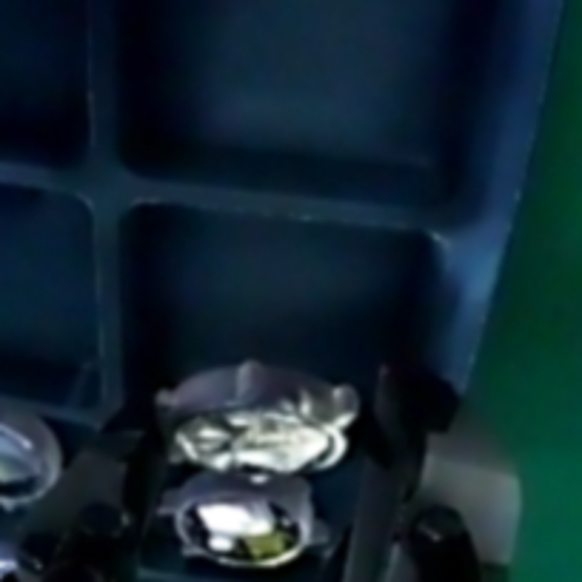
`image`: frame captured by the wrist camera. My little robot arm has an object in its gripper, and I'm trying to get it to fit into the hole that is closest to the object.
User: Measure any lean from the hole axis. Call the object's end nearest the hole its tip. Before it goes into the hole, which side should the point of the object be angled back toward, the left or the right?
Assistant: It should be angled back toward the right.
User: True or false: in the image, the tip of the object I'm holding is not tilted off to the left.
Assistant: False
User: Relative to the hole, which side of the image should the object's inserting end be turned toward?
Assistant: Right
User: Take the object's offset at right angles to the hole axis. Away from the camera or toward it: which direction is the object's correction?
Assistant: Toward the camera.
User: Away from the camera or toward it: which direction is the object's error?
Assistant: Away from the camera.
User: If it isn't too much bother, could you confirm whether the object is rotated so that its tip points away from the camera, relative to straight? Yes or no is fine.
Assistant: No
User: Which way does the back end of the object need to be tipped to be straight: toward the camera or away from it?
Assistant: The back end needs to be tipped toward the camera.
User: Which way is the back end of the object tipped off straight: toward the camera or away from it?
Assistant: The back end is tipped away from the camera.
